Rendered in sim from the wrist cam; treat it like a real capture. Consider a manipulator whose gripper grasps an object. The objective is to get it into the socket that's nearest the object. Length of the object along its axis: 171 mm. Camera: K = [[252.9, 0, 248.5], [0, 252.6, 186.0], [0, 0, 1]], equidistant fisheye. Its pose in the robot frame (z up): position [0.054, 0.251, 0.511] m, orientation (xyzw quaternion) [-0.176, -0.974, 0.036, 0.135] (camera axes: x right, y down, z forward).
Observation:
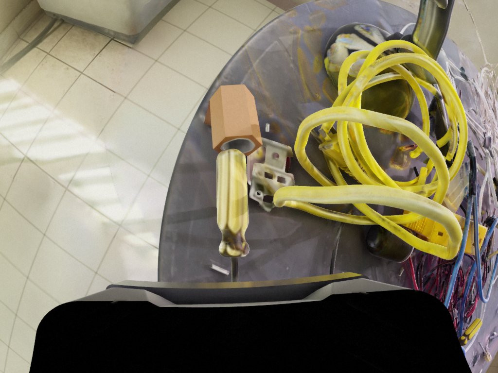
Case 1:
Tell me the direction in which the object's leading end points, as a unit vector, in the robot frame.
[-0.36, -0.91, -0.21]

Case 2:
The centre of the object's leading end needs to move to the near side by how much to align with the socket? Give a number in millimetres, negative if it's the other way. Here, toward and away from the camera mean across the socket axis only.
-0.3

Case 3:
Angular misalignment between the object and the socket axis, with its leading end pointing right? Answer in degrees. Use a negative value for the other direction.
+4

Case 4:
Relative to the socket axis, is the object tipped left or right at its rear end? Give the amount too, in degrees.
Left, 4°

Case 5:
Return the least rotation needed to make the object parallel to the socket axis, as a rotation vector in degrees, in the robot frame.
[2, -2, 4]

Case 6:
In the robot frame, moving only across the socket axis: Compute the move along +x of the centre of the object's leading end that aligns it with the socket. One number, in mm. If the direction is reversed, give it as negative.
-4.5

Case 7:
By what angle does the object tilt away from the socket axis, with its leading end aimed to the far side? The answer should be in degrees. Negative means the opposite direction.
-1
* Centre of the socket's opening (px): [238, 147]
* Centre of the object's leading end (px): [231, 151]
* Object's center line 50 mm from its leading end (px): [233, 230]
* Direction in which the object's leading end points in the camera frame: [-0.05, -0.95, 0.32]
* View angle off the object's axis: 63°
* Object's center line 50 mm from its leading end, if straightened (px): [240, 229]
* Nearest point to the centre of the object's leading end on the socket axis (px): [238, 151]
